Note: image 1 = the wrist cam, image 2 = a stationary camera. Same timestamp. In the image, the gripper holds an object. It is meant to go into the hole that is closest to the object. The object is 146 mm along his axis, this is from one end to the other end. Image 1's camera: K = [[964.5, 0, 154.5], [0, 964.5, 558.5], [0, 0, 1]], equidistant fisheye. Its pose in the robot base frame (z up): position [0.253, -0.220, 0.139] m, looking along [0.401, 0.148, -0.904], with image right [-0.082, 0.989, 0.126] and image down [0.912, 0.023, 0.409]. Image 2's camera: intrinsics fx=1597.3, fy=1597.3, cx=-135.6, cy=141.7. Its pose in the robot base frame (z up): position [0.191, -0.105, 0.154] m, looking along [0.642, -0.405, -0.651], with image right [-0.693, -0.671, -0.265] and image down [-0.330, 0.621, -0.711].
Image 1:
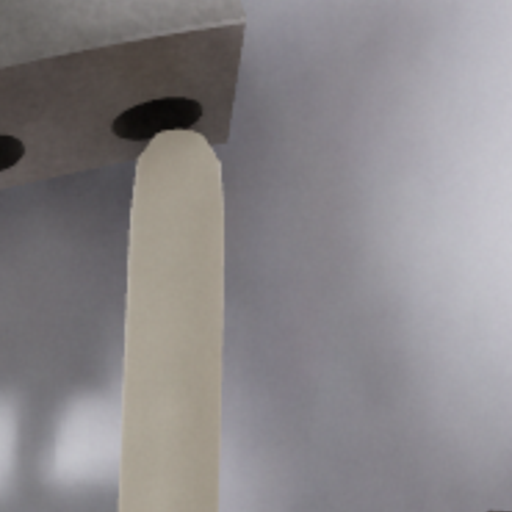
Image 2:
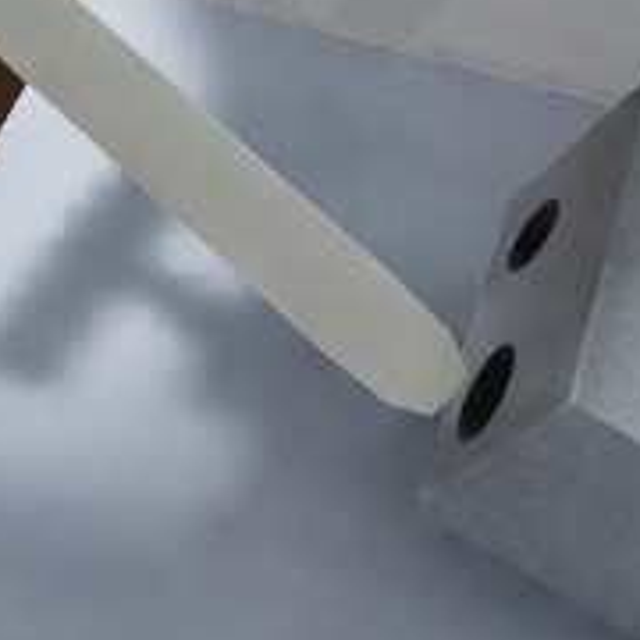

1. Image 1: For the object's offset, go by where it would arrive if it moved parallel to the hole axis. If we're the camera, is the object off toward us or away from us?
away from us

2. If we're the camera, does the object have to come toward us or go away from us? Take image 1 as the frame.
toward us

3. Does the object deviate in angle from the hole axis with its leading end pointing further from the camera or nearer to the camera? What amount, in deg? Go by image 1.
3 degrees further

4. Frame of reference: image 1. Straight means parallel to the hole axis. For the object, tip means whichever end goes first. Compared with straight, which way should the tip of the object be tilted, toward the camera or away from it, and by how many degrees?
Toward the camera, 3°

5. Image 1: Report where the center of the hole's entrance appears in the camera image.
(157, 119)

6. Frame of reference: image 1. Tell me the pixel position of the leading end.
(179, 139)

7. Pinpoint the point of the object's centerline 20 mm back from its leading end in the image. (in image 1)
(176, 269)

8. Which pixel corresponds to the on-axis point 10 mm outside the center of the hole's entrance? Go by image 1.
(175, 179)

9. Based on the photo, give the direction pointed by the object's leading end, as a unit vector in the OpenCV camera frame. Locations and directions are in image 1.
[0.03, -0.99, 0.13]

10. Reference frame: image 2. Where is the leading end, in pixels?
(449, 394)

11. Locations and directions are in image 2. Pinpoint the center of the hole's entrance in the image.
(485, 392)

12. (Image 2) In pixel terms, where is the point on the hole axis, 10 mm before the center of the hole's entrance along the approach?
(403, 345)

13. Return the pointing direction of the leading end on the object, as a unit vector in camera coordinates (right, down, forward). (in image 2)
[0.71, 0.67, -0.22]

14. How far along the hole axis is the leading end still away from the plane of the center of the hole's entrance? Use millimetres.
3.5 mm

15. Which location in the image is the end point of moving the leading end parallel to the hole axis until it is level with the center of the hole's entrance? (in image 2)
(478, 410)

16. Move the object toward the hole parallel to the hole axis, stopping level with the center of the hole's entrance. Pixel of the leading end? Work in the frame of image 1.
(173, 118)
